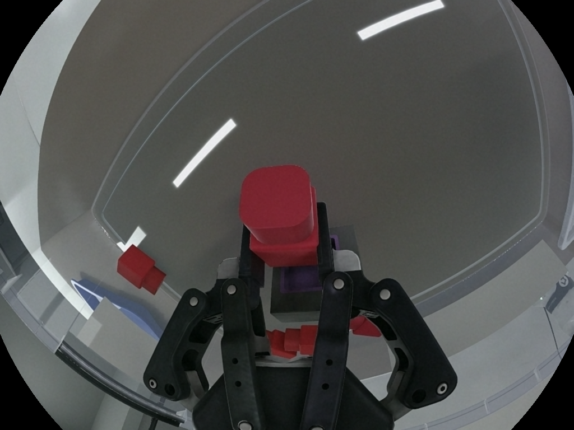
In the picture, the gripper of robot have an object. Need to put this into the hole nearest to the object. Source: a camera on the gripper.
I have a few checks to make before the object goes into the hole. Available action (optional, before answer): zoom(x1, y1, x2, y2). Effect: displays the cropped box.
zoom(200, 90, 430, 320)
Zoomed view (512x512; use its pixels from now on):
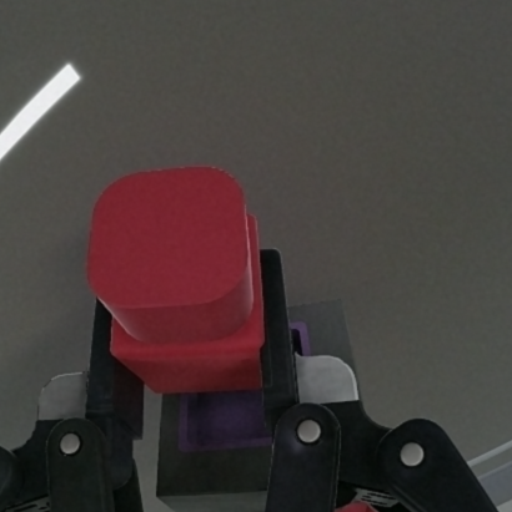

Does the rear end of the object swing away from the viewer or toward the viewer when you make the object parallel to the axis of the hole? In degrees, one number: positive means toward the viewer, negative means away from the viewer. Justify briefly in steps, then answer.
If it were straight, the object would be seen about 36° from end-on
It's seen about 20° from end-on
Its rear end leans 36 - 20 = 16° toward the viewer, so its leading end points away from the viewer
Answer: -16

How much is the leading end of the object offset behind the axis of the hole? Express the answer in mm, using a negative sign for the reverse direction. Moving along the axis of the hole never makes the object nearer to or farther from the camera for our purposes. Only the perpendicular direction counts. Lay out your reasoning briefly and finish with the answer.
Leading end at x=207, y=336, hole at x=246, y=384
Gap along the axis ≈ 8.3 mm
Pushed straight in, it lands at x=213, y=352
Its miss has a component of 41.1 px away from the viewer
Scale that way ≈ 2.95 px/mm
Offset = 41.1 / 2.95 = 13.9 mm
Answer: 13.9

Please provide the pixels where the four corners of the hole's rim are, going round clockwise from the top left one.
x=189, y=342, x=299, y=328, x=311, y=432, x=186, y=444

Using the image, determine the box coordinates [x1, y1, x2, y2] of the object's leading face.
[151, 281, 267, 393]

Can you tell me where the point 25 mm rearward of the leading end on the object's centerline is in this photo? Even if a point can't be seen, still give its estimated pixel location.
x=194, y=303

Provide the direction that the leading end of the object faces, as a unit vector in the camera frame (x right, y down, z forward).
[0.16, 0.43, 0.89]

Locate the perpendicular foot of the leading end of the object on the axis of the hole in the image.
x=241, y=369
